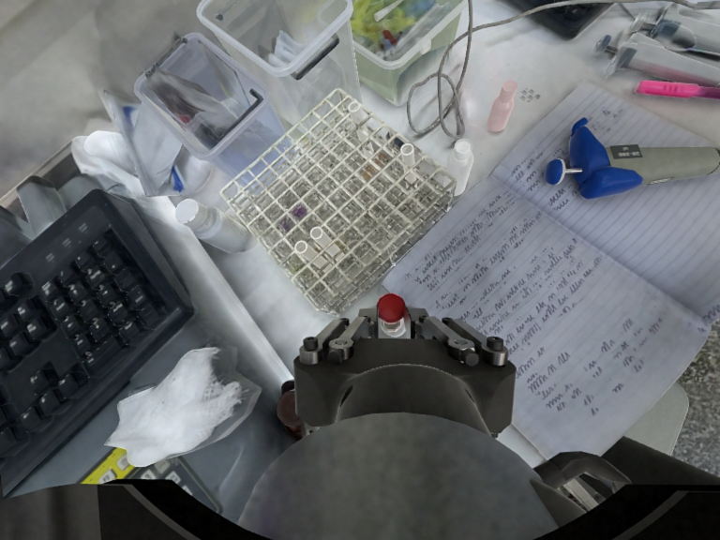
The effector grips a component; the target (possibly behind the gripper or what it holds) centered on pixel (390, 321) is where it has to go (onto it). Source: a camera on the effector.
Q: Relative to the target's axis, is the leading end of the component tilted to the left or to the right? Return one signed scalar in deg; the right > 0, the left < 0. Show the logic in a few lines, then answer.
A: Leading end at [390, 309]
10 mm back along its center line: [390, 308]
If it were straight, that would be at [389, 308]
The difference has a component of 1.4 px to the right
At about 1.3 px/mm, that's 1.4 / 1.3 = 1.1 mm
Its back end leans asin(1.1 / 10) = 6° that way, so its leading end points to the left
Answer: -6
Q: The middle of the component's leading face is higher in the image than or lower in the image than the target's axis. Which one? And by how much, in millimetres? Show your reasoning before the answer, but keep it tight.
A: Leading end at [390, 309], target at [390, 321]
Gap along the axis ≈ 19.9 mm
Pushed straight on, it lands at [392, 312]
Its miss has a component of 8.5 px toward the top of the picture
Scale that way ≈ 1.16 px/mm
Offset = 8.5 / 1.16 = 7.3 mm
Answer: 7.3 mm higher
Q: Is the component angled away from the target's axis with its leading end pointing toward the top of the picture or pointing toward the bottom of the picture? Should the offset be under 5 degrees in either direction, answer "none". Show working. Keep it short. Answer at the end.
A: Leading end at [390, 309]
10 mm back along its center line: [390, 308]
If it were straight, that would be at [389, 308]
The difference has a component of 0.1 px toward the top of the picture
At about 1.3 px/mm, that's 0.1 / 1.3 = 0.1 mm
Its back end leans asin(0.1 / 10) = 1° that way, so its leading end points toward the bottom of the picture
Answer: none
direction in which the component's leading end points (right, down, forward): [0.08, 0.26, 0.96]
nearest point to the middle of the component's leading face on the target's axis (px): [388, 319]
